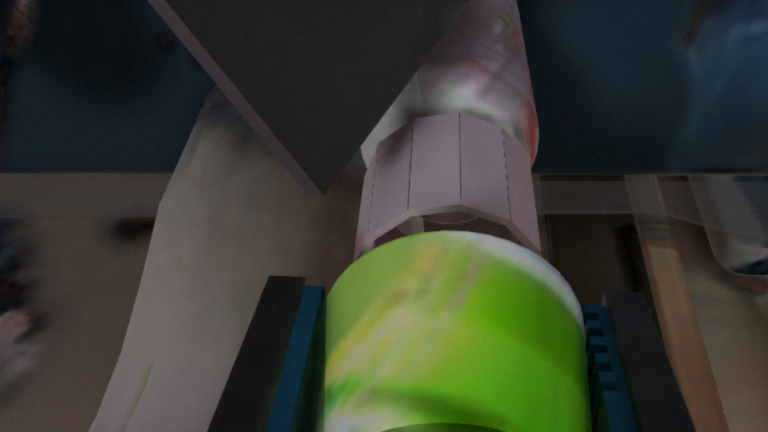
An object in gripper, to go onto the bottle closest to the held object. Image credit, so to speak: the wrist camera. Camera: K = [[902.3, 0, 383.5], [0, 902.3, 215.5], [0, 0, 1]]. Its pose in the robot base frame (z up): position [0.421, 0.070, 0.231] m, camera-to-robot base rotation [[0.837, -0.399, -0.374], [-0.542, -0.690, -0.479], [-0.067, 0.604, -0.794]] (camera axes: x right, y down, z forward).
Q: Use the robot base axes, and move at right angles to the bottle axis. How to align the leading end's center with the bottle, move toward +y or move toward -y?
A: -y

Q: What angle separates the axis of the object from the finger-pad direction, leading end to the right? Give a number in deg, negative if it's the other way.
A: -0.2

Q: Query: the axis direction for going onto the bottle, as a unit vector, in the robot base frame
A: [0.00, 0.00, -1.00]

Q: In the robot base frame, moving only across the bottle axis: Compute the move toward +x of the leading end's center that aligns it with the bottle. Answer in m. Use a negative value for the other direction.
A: -0.004

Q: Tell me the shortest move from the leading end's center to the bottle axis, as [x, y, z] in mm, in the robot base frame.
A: [-4.3, -6.4, 0.0]

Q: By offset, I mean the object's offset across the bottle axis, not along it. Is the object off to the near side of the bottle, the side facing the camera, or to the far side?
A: near

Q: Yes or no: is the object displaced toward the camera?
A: Yes
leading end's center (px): (451, 329)
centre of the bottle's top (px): (449, 282)
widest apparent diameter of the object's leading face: 262 px
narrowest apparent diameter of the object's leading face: 188 px
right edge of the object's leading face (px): (583, 332)
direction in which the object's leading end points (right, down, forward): [0.07, -0.60, 0.79]
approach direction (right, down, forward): [0.07, -0.60, 0.79]
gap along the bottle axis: 0.020 m
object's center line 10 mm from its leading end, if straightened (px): (450, 377)
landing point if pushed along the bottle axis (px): (452, 249)
